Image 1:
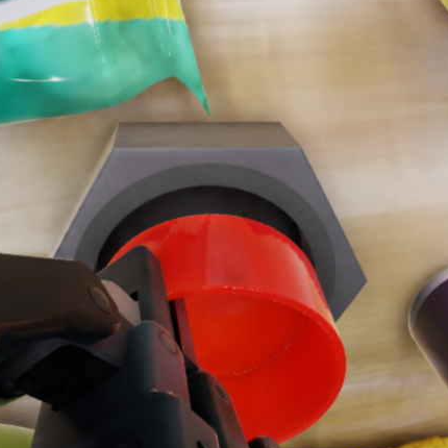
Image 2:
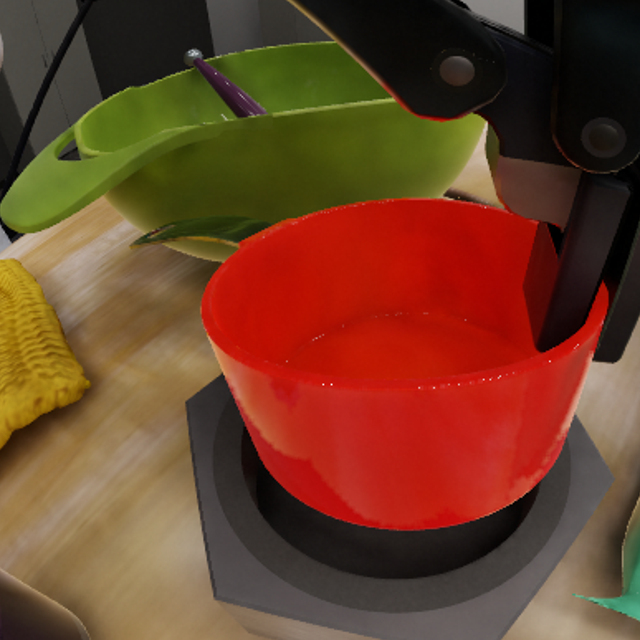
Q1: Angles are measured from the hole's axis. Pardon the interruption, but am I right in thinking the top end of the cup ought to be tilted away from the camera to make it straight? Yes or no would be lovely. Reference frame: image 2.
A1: No
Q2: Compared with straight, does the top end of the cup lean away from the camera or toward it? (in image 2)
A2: away
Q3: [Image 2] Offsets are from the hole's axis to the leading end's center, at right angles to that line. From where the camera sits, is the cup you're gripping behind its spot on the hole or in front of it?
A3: In front
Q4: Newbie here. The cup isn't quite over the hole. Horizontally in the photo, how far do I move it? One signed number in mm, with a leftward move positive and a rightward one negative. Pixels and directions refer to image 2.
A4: +3 mm
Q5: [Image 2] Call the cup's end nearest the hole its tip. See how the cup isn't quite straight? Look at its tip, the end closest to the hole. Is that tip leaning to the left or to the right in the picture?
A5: Right
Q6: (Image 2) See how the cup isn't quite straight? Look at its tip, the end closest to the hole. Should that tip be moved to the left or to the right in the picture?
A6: Left
